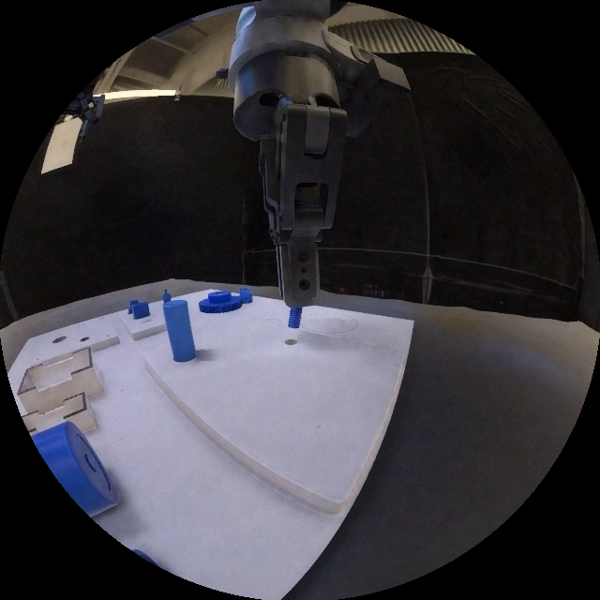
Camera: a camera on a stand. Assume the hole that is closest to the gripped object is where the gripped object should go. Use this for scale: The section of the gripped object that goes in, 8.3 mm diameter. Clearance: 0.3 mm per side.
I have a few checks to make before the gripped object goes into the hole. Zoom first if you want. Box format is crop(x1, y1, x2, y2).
crop(240, 280, 340, 380)
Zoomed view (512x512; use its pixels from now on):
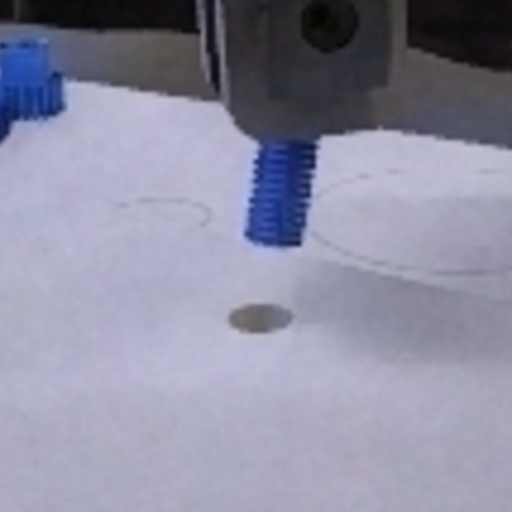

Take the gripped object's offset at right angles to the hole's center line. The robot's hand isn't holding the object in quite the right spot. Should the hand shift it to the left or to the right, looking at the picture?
It should shift it to the left.

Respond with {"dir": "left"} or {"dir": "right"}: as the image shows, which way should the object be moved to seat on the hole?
{"dir": "left"}

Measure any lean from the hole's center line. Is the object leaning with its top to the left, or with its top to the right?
Top to the right
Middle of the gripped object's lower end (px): x=273, y=239
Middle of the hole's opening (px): x=260, y=317
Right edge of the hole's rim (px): x=293, y=316
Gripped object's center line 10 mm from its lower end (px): x=284, y=166
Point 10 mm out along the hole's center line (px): x=258, y=249
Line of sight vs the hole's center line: 64 degrees
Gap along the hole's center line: 11.1 mm
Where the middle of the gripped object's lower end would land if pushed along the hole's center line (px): x=275, y=314
